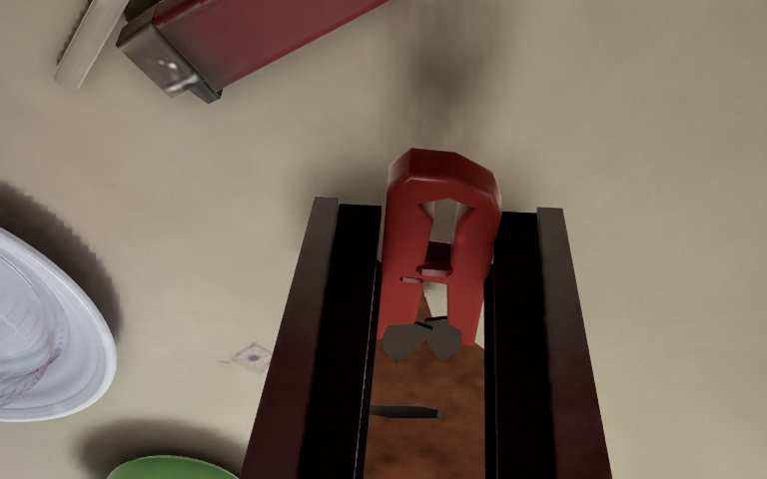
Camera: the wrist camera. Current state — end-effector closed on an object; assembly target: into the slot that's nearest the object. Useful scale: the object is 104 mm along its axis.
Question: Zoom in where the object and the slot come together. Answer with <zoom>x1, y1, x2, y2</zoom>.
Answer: <zoom>210, 79, 610, 479</zoom>
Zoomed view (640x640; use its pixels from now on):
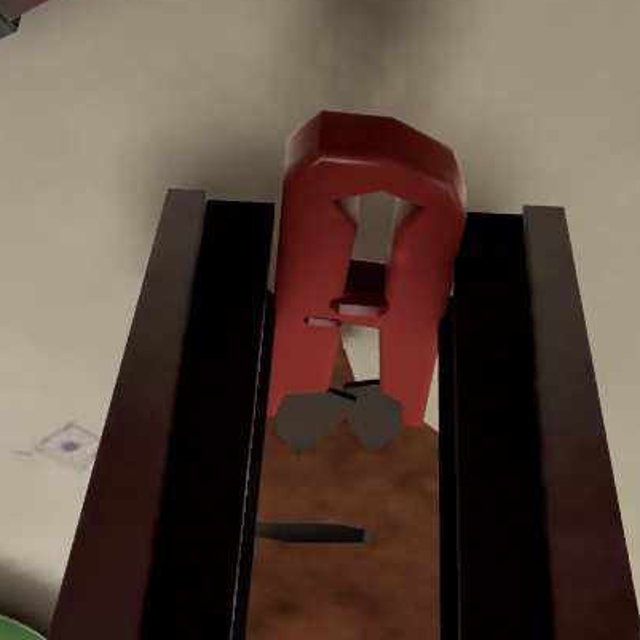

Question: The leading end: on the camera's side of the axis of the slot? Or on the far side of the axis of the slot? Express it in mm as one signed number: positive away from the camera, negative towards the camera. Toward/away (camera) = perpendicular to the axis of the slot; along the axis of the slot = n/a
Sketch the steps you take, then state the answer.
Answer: Leading end at (333, 453), slot at (309, 533)
Gap along the axis ≈ 17.6 mm
Pushed straight in, it lands at (324, 509)
Its miss has a component of 26.4 px away from the camera
Scale that way ≈ 4.88 px/mm
Offset = 26.4 / 4.88 = 5.4 mm
So: 5.4

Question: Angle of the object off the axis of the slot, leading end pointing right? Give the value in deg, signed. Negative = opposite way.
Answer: 0

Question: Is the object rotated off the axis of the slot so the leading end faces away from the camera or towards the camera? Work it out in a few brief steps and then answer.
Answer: Leading end at (333, 453)
50 mm back along its center line: (352, 351)
If it were straight, that would be at (367, 251)
The difference has a component of 88.3 px towards the camera
At about 5.49 px/mm, that's 88.3 / 5.49 = 16.1 mm
Its back end leans asin(16.1 / 50) = 19° that way, so its leading end points away from the camera
So: away

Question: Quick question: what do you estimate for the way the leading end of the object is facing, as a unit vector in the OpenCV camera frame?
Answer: [-0.01, 0.42, 0.91]

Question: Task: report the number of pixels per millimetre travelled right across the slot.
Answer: 5.7

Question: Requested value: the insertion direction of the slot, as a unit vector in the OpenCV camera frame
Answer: [-0.06, 0.68, 0.73]

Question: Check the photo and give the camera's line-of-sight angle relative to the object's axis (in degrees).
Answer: 16 degrees

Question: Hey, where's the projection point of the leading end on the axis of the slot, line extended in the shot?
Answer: (318, 478)
